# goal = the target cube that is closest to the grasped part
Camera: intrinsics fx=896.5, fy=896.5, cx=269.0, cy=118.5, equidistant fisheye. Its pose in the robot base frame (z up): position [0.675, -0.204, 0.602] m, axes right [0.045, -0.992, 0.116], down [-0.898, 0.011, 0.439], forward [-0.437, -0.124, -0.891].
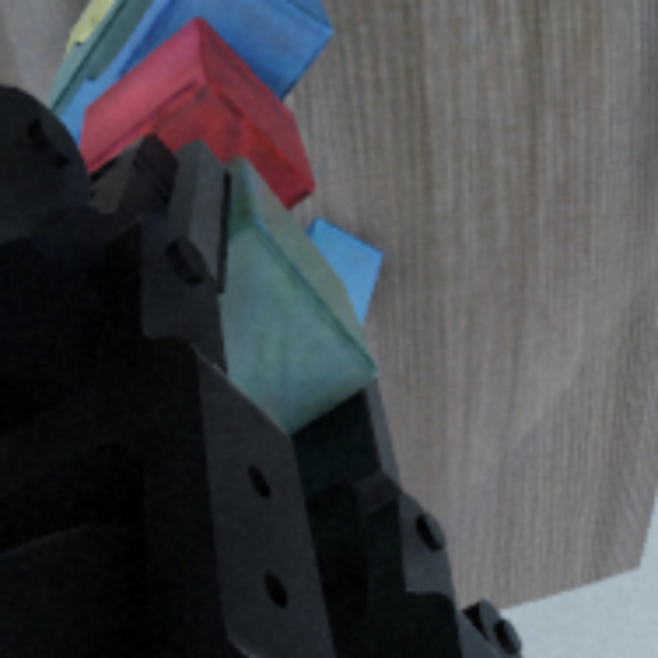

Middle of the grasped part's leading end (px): [217, 274]
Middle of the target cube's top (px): [196, 190]
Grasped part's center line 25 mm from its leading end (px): [226, 353]
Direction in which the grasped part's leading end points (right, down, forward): [-0.10, -0.26, 0.96]
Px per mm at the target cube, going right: 6.1
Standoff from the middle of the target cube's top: 12.7 mm
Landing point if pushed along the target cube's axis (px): [212, 230]
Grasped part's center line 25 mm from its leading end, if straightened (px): [229, 382]
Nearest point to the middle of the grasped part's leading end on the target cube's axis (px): [200, 232]
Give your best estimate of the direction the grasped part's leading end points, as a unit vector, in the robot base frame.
[-0.19, -0.02, -0.98]
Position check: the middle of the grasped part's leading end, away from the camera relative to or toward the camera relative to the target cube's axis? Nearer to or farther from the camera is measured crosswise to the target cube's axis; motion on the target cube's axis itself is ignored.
Away
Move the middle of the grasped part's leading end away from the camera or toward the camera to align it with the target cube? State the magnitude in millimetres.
Toward, 8.3 mm
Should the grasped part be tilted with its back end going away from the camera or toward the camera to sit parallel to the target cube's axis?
Away
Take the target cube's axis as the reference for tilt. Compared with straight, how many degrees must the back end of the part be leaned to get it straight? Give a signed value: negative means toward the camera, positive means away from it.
+11.1°
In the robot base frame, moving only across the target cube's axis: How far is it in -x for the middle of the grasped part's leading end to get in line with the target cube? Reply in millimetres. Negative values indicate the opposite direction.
-8.1
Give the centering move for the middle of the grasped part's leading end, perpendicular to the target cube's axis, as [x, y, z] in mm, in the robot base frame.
[8.1, 2.7, 0.0]
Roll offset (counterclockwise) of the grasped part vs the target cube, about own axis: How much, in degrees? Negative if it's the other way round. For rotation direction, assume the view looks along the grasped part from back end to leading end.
-5.2
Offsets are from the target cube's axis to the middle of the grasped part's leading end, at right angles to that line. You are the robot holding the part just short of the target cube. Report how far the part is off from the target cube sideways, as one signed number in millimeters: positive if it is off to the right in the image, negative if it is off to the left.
+1.9 mm
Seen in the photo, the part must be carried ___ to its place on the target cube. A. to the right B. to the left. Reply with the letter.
B
